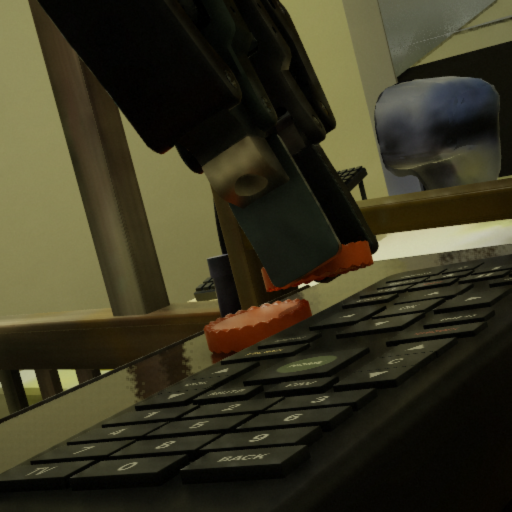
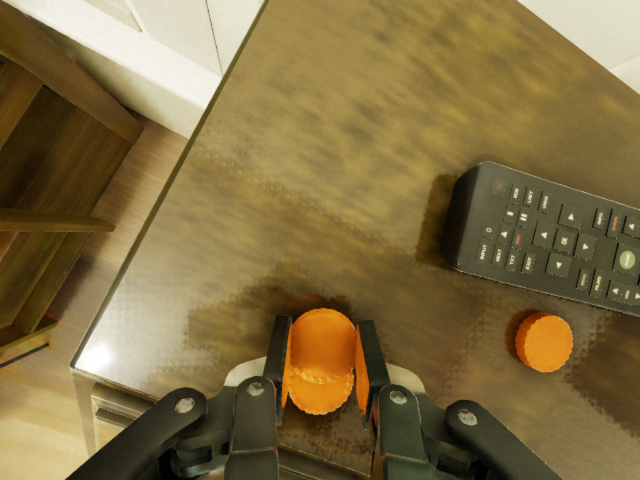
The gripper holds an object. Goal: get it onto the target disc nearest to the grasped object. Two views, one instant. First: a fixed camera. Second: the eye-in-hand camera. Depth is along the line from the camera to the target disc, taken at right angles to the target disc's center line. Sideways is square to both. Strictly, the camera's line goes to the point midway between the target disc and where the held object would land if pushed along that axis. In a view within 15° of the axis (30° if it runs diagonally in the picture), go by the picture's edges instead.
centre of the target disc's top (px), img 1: (255, 314)
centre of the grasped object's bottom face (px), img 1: (320, 278)
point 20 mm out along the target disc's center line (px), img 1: (238, 248)
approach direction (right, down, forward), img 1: [0.25, 0.96, 0.11]
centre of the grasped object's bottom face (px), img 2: (322, 342)
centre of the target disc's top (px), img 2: (321, 382)
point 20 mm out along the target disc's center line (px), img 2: (330, 405)
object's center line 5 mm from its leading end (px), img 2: (322, 347)
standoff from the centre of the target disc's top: 6.3 mm
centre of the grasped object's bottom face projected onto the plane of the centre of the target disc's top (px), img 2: (320, 337)
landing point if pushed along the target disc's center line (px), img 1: (325, 299)
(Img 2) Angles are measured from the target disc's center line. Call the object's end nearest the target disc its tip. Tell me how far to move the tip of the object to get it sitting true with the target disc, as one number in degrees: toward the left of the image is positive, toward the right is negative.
11°
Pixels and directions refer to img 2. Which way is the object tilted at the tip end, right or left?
Right
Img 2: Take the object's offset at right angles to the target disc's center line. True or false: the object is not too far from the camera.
True
